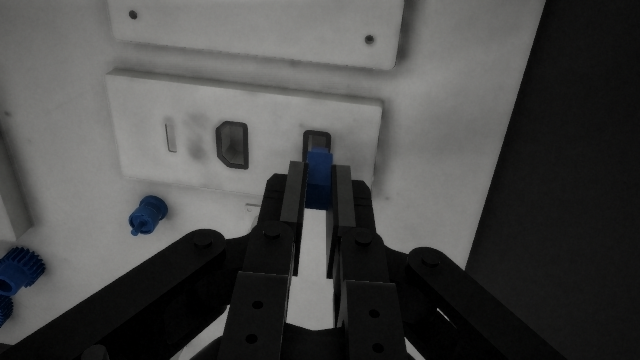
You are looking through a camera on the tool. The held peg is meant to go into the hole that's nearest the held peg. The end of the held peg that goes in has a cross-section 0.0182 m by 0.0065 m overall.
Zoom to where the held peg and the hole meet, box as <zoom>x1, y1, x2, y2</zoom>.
<zoom>270, 110, 390, 230</zoom>
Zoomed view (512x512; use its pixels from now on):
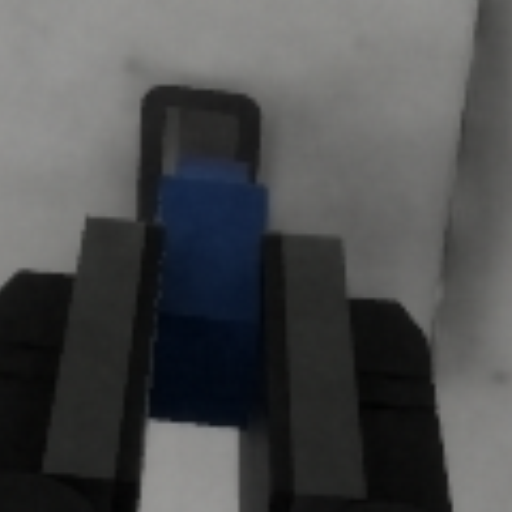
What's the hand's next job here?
Tilt the held peg's tail end 5.9° left and 10.6° away from the camera, pivoting on its leading end. Move the held peg 2 mm left and 2 mm away from the camera. Then push it straight in.
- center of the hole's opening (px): [196, 196]
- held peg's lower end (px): [203, 248]
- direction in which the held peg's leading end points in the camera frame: [0.00, -0.40, 0.92]
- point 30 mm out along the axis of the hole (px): [141, 363]
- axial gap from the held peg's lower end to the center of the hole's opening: 13 mm
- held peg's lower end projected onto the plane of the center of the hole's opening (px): [223, 183]
